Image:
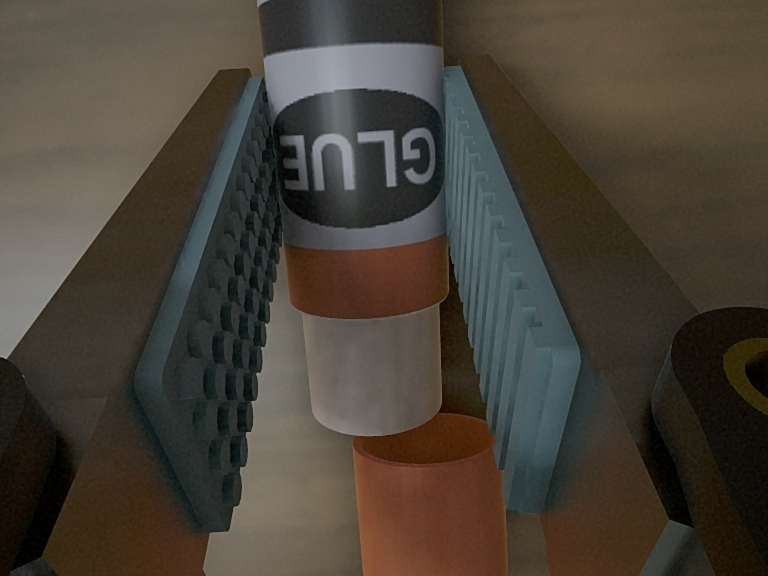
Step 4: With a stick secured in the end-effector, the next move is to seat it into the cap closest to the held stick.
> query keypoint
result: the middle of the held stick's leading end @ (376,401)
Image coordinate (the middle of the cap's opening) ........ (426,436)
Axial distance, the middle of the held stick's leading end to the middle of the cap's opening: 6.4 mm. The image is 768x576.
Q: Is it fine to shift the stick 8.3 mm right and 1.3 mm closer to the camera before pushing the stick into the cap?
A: No. Swing the stick's tail end 11° farther from the camera, pivoting on its leading end. Then make that move, and guide it straight in.
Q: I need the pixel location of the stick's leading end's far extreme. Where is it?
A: (377,373)
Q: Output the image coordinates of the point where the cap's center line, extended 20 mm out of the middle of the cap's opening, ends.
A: (419,323)
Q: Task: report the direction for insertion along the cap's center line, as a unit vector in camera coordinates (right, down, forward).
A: [0.07, 0.99, 0.09]
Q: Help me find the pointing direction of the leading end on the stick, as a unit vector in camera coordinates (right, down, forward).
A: [0.06, 0.96, 0.29]
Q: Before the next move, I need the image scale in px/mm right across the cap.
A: 5.7
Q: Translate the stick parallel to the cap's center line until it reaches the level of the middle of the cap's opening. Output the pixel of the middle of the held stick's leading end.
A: (379,436)
